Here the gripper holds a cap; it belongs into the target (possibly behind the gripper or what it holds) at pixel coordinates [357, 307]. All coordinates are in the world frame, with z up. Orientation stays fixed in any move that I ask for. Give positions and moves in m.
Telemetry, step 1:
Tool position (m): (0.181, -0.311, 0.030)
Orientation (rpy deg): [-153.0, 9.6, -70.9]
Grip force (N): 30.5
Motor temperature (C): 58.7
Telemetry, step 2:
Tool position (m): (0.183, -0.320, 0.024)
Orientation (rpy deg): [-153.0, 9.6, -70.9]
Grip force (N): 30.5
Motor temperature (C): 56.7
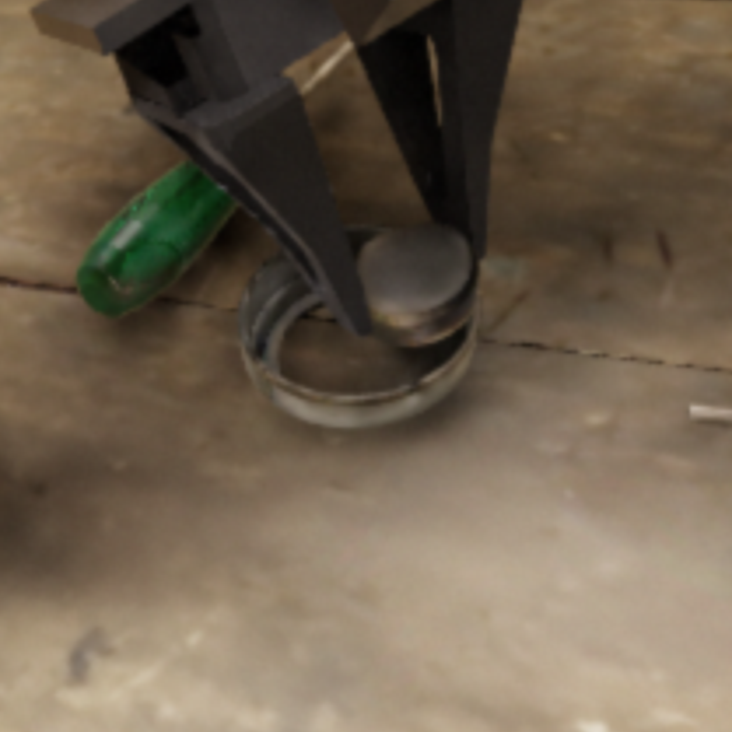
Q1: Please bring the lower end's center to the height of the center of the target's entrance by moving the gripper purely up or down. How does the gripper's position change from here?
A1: (0.000, 0.000, -0.005)

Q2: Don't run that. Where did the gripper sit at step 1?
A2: (0.181, -0.311, 0.030)
